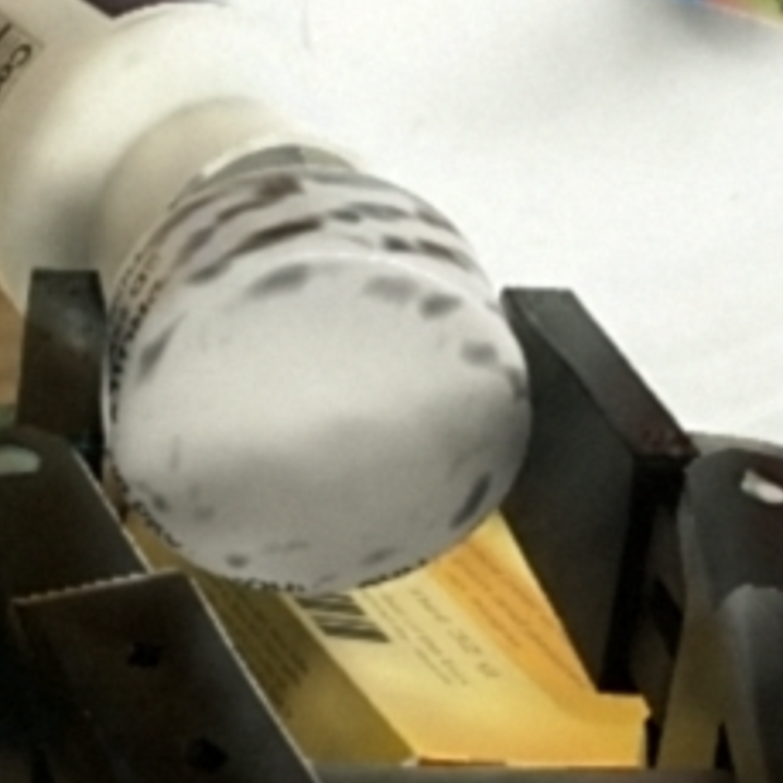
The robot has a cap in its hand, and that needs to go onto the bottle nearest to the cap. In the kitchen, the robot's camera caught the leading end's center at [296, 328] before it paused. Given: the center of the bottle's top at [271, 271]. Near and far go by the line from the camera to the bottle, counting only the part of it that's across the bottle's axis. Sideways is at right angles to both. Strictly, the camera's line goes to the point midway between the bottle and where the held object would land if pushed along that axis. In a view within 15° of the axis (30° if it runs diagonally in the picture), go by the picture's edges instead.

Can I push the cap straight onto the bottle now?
No. Tilt the cap's rear end 20.0° toward the top of the picture and 12.9° to the far side, pivoting on its leading end. Shift the cap 2.9 mm toward the top of the picture and 2.1 mm to the far side. Then guide it straight on.
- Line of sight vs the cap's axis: 33.8°
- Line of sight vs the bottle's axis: 38.5°
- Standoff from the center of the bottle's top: 11.3 mm
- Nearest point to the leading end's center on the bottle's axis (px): [327, 315]
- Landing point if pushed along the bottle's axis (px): [242, 282]
